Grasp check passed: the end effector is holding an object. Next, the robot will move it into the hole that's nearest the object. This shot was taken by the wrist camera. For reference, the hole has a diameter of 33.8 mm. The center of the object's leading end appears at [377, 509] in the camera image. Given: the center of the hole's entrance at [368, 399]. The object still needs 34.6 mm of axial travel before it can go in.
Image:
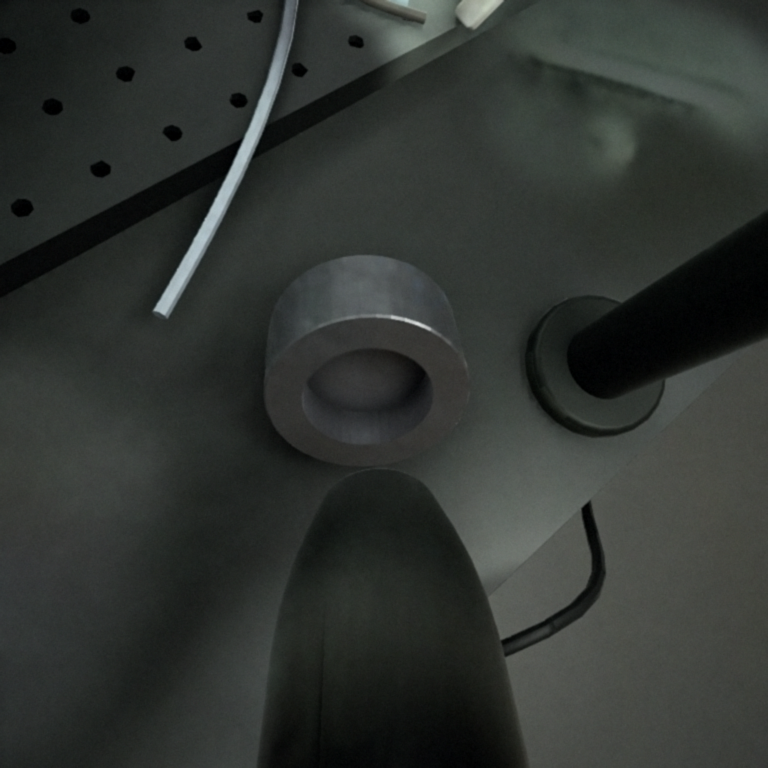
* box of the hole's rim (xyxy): [301, 348, 433, 444]
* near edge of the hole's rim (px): [363, 348]
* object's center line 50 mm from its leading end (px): [390, 739]
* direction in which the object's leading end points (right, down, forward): [-0.05, -0.52, 0.85]
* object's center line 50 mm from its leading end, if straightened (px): [399, 765]
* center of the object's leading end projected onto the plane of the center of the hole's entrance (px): [368, 399]
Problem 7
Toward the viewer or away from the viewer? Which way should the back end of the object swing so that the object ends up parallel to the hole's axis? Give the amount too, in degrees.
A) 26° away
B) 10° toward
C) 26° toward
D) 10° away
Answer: D
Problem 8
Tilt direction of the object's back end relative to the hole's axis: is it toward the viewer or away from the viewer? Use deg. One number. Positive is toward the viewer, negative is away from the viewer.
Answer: 10
